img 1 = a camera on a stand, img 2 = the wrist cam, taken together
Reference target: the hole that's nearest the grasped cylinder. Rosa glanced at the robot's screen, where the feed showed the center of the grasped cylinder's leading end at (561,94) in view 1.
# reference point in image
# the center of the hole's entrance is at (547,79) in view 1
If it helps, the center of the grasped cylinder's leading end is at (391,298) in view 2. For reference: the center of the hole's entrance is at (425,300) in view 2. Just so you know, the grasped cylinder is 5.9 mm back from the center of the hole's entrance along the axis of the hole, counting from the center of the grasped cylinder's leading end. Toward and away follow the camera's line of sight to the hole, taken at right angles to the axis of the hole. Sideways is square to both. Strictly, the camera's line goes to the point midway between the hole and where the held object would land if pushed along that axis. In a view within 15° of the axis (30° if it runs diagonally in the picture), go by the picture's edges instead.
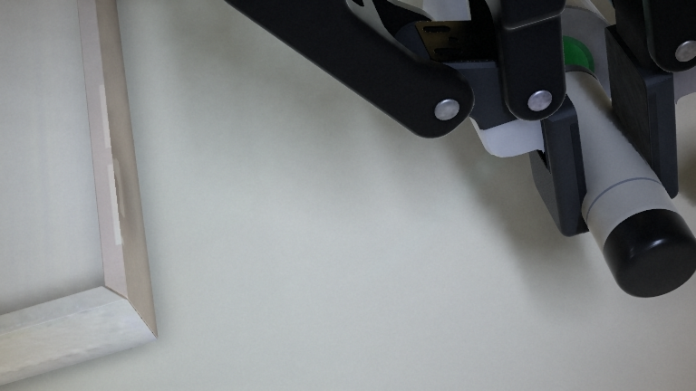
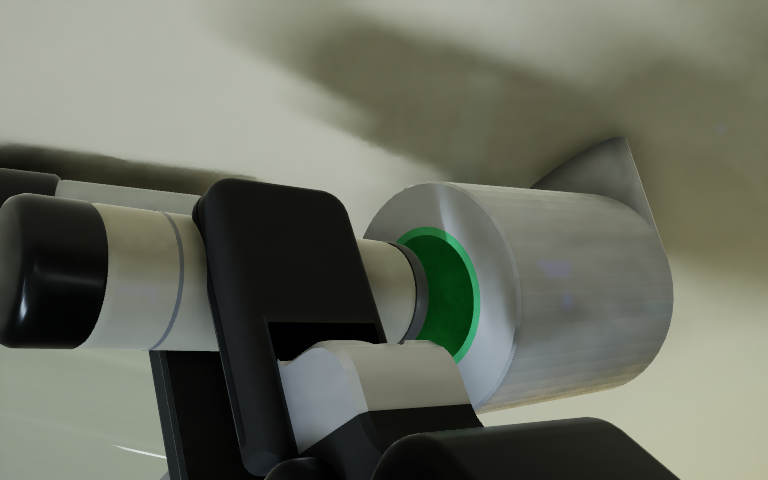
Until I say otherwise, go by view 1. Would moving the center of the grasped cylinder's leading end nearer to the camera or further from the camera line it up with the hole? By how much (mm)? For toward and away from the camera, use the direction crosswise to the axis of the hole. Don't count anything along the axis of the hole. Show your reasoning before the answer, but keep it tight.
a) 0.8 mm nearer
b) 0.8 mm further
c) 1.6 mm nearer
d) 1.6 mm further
View 1: leading end at (561,94), hole at (547,79)
View 2: leading end at (391,298), hole at (425,300)
Let g be the gap along the axis, d the offset away from view 1's camera, and s the offset to the right in view 1
s ≈ 0.9 mm
In view 1 it looks 4.9 mm out along the axis: 0.62 g + 0.79 d = 4.9
In view 2 it looks -0.5 mm across the axis (down is positive): -0.7 d + 0.71 s = -0.5
Solving: g = 5.8 mm, d = 1.6 mm
Answer: c

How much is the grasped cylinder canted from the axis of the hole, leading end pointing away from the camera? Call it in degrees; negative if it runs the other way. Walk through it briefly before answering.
Leading end at (561,94)
50 mm back along its center line: (641,236)
If it were straight, that would be at (648,219)
The difference has a component of 11.5 px further from the camera
At about 3.33 px/mm, that's 11.5 / 3.33 = 3.5 mm
Its rear end leans asin(3.5 / 50) = 4° that way, so its leading end points nearer to the camera
Answer: -4
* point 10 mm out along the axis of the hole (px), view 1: (561,100)
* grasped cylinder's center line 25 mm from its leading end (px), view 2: (260,288)
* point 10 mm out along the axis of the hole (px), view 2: (379,302)
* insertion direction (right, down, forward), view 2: [0.75, 0.01, 0.66]
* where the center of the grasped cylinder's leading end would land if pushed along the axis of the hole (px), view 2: (417,297)
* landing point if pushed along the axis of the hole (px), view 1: (553,81)
